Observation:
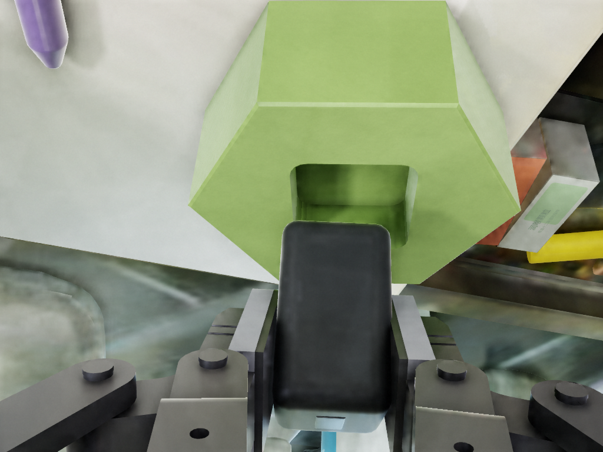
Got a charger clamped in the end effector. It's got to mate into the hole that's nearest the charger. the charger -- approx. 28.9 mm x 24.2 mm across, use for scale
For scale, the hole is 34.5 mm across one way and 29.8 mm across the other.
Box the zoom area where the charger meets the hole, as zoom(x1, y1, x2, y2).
zoom(130, 70, 500, 440)
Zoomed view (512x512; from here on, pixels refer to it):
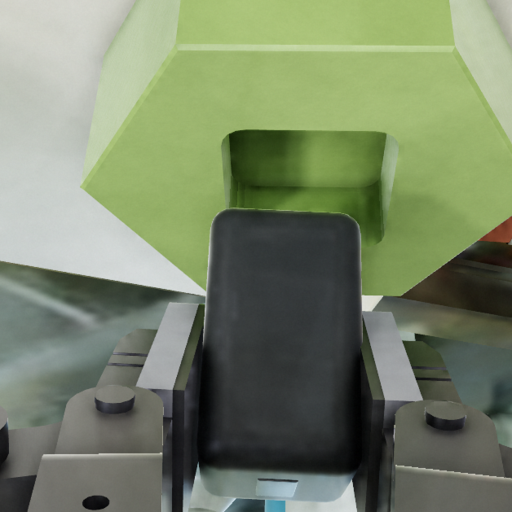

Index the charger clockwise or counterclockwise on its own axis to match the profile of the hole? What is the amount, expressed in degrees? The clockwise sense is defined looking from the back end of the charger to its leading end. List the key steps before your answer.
Across its leading end, its midline runs from [216, 238] to [348, 244]
Matched to the hole, that would run from [216, 239] to [348, 242]
So it's rolled about 3° clockwise
Final answer: 3° counterclockwise

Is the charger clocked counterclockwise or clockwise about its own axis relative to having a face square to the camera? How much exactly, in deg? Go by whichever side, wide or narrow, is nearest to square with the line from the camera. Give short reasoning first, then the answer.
Across its leading end, its midline runs from [216, 238] to [348, 244]
Square to the camera, that would run from [216, 239] to [348, 243]
So it's rolled about 2° clockwise
Final answer: 2° clockwise

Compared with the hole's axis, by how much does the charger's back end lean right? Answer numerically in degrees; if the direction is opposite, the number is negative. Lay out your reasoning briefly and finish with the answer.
Leading end at [282, 241]
30 mm back along its center line: [278, 412]
If it were straight, that would be at [279, 402]
The difference has a component of 1.3 px left
At about 6.41 px/mm, that's 1.3 / 6.41 = 0.2 mm
Its back end leans asin(0.2 / 30) = 0° that way
Final answer: 0

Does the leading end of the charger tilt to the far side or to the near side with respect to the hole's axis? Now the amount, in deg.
9° to the near side

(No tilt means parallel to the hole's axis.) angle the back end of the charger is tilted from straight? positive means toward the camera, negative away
-9°

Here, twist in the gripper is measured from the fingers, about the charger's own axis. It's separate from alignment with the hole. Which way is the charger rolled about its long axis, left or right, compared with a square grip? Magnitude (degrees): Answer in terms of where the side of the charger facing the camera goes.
2° right

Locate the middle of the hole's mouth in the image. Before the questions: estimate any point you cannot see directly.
[307, 193]

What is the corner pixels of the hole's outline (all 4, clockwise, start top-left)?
[219, 129], [401, 131], [382, 248], [228, 245]

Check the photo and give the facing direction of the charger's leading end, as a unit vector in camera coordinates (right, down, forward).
[0.05, -0.89, 0.46]

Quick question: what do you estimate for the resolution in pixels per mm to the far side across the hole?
3.4

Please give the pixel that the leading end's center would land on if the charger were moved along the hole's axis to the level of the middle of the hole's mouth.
[283, 192]

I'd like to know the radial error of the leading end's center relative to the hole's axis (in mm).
4.3
